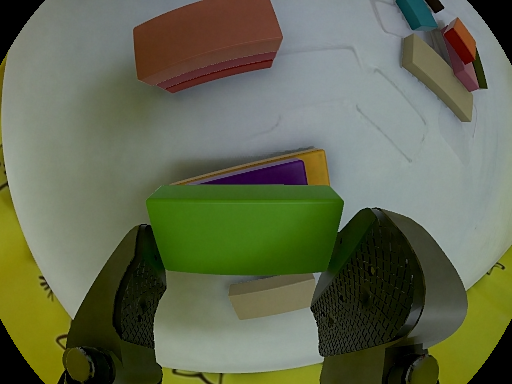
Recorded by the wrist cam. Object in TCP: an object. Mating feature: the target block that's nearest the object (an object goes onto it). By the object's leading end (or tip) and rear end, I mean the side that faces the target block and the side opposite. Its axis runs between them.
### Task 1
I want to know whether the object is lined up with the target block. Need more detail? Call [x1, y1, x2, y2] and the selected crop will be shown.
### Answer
[150, 60, 390, 300]
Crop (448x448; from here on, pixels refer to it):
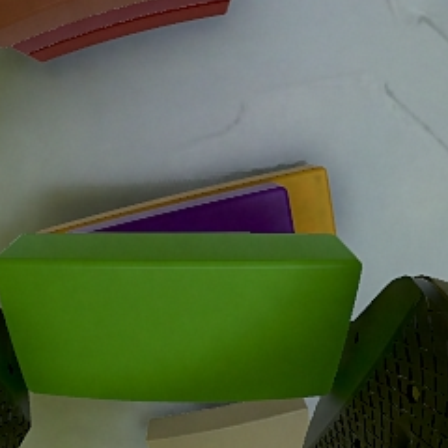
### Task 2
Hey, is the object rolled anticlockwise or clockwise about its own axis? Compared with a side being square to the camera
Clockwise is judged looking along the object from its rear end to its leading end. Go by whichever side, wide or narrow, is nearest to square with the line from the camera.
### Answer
Anticlockwise
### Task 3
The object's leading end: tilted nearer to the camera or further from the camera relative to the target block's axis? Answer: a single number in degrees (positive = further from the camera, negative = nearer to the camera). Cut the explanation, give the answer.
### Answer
-8
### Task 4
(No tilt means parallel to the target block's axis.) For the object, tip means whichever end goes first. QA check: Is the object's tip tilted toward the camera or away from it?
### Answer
The tip is tilted 8° toward the camera.
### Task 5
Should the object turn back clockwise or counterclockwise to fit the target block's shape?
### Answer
counterclockwise
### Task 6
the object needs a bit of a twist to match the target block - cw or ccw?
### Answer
ccw
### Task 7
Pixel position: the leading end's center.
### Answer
(177, 302)
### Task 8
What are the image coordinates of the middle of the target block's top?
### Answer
(179, 271)
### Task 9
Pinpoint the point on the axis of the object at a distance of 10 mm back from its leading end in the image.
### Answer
(175, 333)
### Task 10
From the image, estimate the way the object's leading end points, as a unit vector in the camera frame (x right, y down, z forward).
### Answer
[-0.01, -0.39, 0.92]
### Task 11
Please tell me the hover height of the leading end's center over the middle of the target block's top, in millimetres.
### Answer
19.5 mm
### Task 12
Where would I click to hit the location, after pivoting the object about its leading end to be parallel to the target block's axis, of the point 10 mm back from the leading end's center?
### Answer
(175, 327)
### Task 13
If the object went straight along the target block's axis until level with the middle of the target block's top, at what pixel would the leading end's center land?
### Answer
(179, 269)
